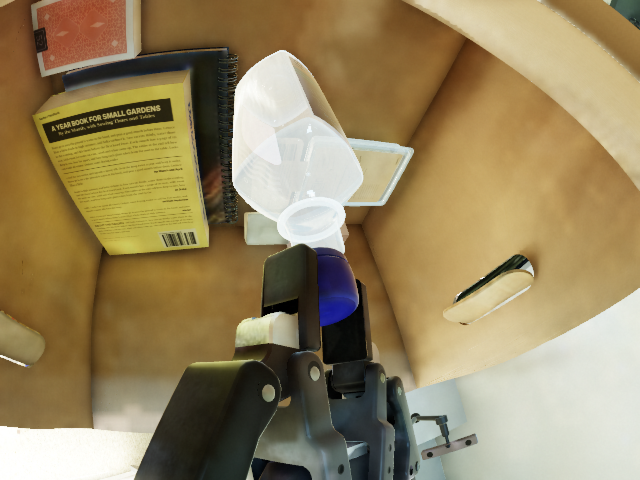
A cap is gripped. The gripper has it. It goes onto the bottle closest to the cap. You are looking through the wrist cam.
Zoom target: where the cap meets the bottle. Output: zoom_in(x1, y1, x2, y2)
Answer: zoom_in(240, 200, 370, 330)
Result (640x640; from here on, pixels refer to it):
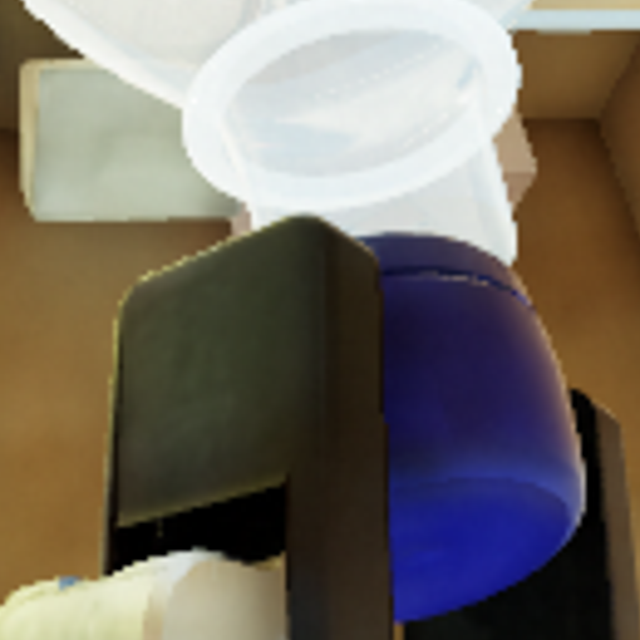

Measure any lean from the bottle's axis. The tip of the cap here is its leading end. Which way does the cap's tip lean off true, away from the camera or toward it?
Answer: Away

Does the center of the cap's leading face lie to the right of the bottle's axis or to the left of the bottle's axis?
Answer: left

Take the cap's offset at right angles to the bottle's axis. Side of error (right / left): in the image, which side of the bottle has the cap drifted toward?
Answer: Left
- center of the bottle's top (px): (395, 270)
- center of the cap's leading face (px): (360, 337)
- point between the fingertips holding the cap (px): (384, 344)
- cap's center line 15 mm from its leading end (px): (397, 483)
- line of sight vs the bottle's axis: 60.4°
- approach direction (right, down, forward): [-0.22, -0.81, 0.54]
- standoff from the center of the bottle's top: 5.3 mm
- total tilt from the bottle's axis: 6.9°
